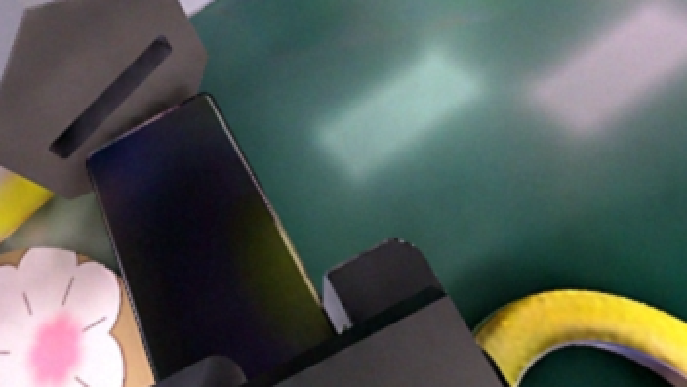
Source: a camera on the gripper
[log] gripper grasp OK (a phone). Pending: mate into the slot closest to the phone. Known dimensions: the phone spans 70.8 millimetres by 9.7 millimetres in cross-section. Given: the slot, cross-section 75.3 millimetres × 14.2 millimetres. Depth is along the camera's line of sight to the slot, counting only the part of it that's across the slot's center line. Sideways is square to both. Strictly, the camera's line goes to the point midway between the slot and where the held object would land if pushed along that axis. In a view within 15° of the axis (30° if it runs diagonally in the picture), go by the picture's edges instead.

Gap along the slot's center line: 11.7 mm
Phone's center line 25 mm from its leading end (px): (166,167)

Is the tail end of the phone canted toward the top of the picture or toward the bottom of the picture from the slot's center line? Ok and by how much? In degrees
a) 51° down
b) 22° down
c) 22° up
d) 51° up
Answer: b

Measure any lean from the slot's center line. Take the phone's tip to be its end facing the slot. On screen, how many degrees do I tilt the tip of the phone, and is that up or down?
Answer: 22°, down
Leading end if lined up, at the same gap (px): (127,108)

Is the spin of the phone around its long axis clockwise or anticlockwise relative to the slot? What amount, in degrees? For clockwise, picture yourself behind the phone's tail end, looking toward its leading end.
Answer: 0°
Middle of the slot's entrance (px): (114,96)

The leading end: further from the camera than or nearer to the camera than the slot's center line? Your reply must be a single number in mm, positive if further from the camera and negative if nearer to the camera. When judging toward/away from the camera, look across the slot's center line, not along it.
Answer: 18.9

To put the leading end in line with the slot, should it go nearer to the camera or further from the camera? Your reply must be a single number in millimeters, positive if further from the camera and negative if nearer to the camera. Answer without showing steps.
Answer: -18.9
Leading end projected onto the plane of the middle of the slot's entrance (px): (134,112)
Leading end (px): (147,124)
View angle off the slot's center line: 45°
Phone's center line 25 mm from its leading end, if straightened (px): (179,151)
